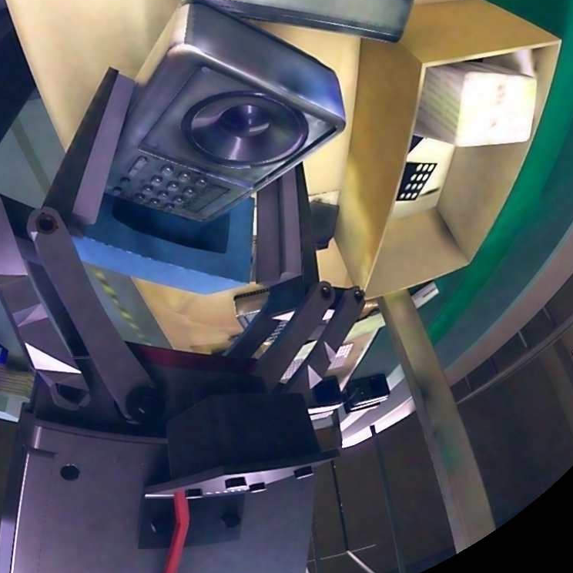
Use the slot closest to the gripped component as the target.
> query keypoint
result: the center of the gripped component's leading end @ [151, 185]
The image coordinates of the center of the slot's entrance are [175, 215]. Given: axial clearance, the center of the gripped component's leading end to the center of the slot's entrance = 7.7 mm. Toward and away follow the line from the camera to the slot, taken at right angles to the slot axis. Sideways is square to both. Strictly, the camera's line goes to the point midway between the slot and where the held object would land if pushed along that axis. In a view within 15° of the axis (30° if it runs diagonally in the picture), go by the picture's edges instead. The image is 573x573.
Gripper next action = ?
Shift the gripped component 21.0 mm toward the bottom of the picture and 5.1 mm further from the camera. Then slide it straight in.
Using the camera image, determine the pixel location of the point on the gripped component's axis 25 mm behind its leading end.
[170, 167]
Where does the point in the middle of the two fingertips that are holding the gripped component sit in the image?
[204, 108]
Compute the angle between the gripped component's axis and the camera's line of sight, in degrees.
31
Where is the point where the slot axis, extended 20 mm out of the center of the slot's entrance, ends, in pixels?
[192, 204]
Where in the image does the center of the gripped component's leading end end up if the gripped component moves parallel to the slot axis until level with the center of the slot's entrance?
[146, 190]
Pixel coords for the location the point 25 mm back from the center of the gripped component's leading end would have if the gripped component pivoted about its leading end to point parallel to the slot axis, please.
[171, 167]
